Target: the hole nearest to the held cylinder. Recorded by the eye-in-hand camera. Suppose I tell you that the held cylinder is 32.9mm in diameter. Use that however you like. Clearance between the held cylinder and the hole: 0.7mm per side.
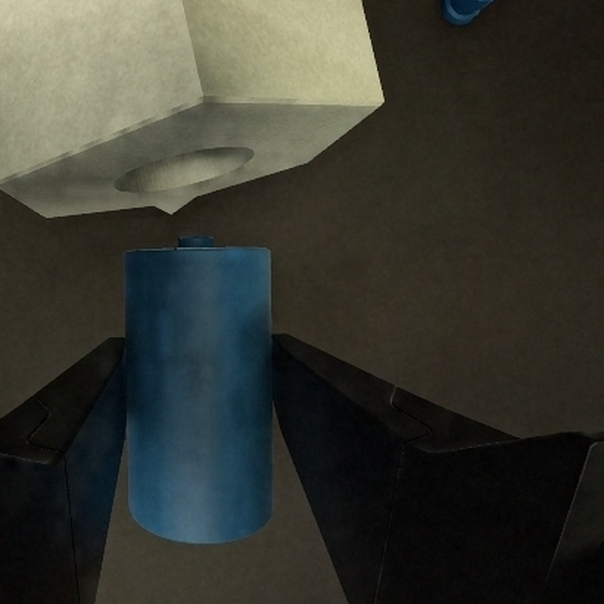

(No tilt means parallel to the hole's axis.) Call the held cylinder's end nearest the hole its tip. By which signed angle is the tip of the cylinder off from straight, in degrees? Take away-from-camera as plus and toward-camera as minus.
-2°

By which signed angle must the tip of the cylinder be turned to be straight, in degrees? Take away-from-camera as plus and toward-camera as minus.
+2°

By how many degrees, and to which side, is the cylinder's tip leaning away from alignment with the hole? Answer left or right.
11 degrees, right

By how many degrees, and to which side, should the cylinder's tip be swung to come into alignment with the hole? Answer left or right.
11 degrees, left

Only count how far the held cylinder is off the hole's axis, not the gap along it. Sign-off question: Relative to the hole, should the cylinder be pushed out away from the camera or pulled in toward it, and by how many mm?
Out away from the camera, 6 mm

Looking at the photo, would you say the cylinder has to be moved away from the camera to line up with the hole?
Yes
